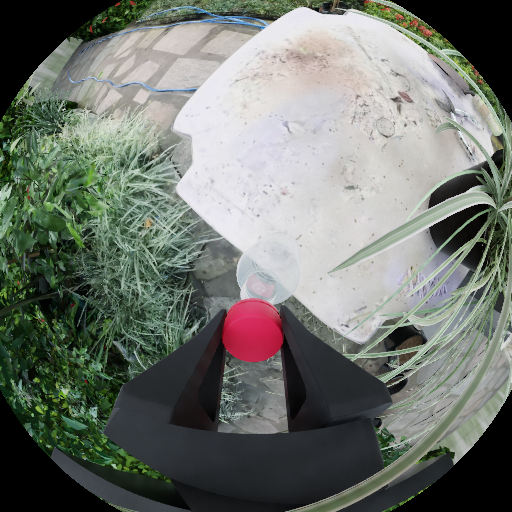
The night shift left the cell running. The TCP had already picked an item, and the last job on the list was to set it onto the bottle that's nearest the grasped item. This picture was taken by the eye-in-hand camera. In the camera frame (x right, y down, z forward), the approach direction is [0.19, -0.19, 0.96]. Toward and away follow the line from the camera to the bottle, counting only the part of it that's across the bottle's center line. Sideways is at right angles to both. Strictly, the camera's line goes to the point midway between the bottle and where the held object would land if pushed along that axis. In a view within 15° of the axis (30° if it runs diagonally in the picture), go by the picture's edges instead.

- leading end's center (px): (253, 322)
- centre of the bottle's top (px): (257, 295)
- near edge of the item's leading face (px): (263, 299)
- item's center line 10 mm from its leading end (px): (253, 332)
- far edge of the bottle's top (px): (251, 309)
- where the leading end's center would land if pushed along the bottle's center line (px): (262, 301)
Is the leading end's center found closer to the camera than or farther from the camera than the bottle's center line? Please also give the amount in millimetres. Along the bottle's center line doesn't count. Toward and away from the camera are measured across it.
2.9 mm farther
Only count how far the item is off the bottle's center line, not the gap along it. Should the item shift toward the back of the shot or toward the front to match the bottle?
Toward the front
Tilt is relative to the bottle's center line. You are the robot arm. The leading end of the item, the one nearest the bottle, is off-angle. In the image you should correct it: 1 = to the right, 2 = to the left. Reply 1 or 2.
1
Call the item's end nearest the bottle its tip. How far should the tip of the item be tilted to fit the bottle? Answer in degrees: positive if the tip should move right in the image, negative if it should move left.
+10°
